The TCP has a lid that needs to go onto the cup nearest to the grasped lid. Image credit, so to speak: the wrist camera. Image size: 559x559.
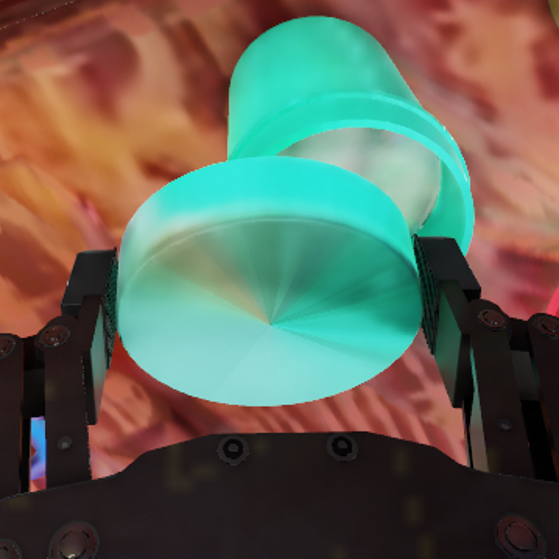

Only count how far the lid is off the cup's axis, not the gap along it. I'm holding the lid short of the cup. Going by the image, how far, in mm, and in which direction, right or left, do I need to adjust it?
21.0 mm, right
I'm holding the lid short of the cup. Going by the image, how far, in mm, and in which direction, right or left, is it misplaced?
21.0 mm, left
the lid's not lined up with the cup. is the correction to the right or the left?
to the right
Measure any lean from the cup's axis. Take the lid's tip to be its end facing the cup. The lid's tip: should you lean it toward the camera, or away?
away
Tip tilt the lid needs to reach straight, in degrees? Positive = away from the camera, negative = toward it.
+13°
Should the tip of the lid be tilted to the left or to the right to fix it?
The tip should be tilted to the left.
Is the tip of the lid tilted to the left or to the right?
The tip is tilted to the right.
